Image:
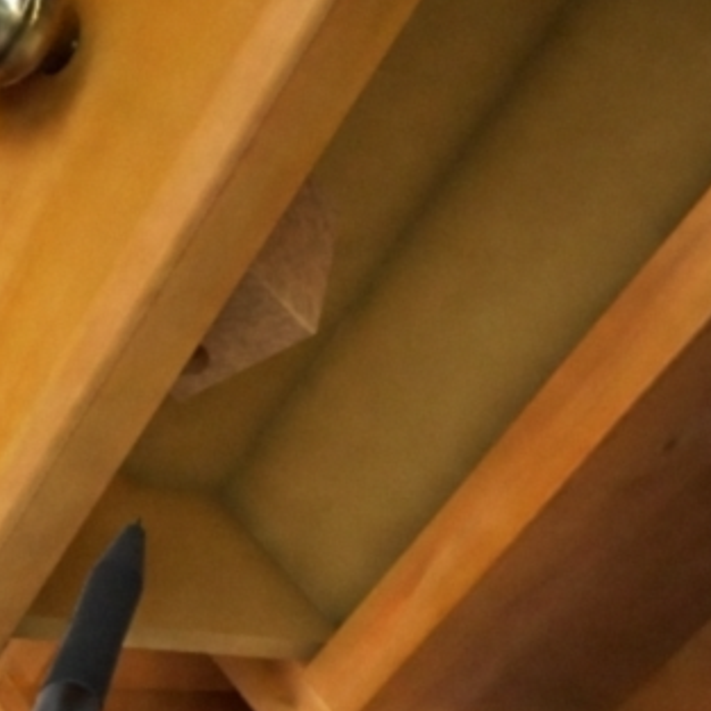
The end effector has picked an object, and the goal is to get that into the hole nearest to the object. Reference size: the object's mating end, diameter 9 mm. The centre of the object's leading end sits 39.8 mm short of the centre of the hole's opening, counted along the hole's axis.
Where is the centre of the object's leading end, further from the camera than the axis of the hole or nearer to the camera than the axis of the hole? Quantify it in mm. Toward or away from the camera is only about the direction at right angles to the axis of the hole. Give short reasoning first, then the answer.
Leading end at (139, 518), hole at (184, 357)
Gap along the axis ≈ 39.8 mm
Pushed straight in, it lands at (186, 343)
Its miss has a component of 13.8 px nearer to the camera
Scale that way ≈ 3.83 px/mm
Offset = 13.8 / 3.83 = 3.6 mm
Answer: nearer, 3.6 mm

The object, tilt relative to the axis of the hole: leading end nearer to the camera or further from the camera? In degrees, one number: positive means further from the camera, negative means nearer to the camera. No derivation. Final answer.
22

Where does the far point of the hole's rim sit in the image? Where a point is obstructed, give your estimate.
(179, 375)

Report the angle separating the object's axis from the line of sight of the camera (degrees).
32 deg

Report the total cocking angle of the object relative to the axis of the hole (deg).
23 deg
